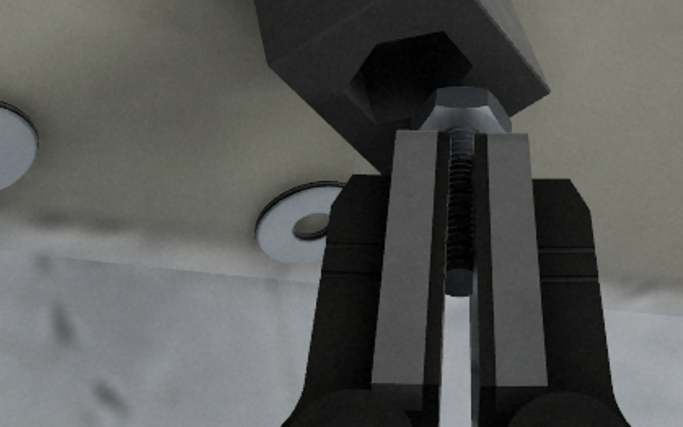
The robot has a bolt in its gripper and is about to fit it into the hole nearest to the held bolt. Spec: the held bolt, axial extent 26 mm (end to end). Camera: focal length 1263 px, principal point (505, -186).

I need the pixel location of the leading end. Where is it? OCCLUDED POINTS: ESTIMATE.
(461, 118)
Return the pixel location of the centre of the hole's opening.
(409, 78)
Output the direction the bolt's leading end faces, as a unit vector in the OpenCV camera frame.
[-0.02, -0.51, 0.86]
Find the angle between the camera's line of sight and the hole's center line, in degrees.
47.7°
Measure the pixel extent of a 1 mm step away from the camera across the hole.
5.2
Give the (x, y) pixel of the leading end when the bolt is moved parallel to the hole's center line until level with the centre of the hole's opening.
(455, 101)
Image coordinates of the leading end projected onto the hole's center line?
(414, 96)
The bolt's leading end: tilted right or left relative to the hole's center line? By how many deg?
right, 14.7°
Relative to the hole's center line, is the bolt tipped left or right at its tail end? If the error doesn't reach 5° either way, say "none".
left
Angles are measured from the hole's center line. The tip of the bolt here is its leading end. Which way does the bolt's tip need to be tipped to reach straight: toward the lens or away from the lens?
Toward the lens, by 7.7°.
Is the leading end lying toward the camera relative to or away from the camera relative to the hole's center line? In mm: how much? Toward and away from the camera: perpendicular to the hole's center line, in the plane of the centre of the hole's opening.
away, 7.4 mm
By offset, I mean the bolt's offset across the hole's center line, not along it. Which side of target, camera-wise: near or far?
Far.
